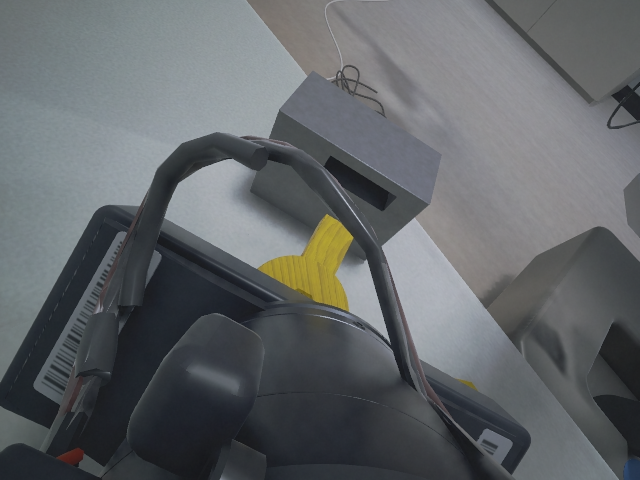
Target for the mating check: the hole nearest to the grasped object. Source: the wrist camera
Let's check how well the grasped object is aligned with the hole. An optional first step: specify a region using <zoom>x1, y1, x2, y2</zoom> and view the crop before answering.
<zoom>240, 110, 430, 300</zoom>
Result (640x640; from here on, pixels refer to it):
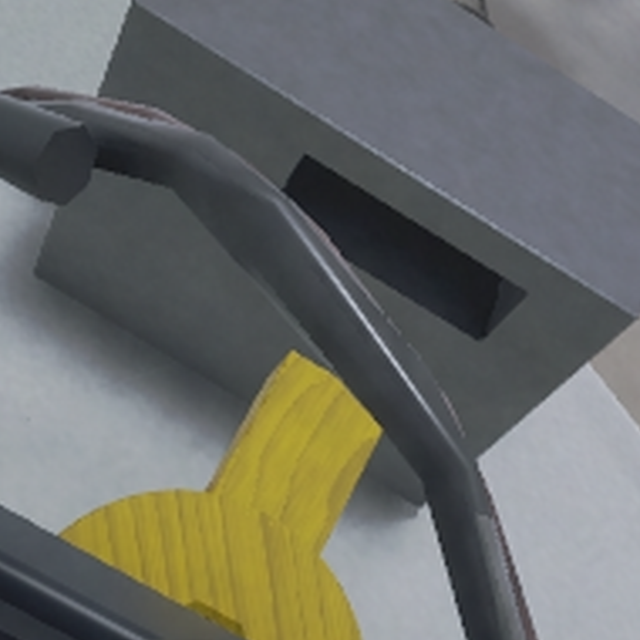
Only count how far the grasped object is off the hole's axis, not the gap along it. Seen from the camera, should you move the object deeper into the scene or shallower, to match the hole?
Shallower
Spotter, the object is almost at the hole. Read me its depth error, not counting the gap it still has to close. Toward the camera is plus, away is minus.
-2.3 mm
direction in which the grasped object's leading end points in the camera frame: [0.45, -0.82, 0.36]
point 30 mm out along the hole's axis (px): [341, 370]
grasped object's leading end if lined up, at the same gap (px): [335, 386]
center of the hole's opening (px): [396, 251]
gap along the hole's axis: 33.5 mm
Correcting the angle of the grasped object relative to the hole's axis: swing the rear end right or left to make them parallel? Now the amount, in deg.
right, 3°
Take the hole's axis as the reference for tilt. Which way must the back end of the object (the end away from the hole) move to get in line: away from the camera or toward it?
Toward it
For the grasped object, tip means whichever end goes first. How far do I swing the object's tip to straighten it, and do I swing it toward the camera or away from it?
16°, away from the camera
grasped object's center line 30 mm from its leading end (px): [241, 558]
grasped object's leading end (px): [328, 393]
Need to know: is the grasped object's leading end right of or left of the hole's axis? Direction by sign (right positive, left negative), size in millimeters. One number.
-0.5
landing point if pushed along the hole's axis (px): [389, 259]
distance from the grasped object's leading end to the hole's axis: 2.3 mm
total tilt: 16°
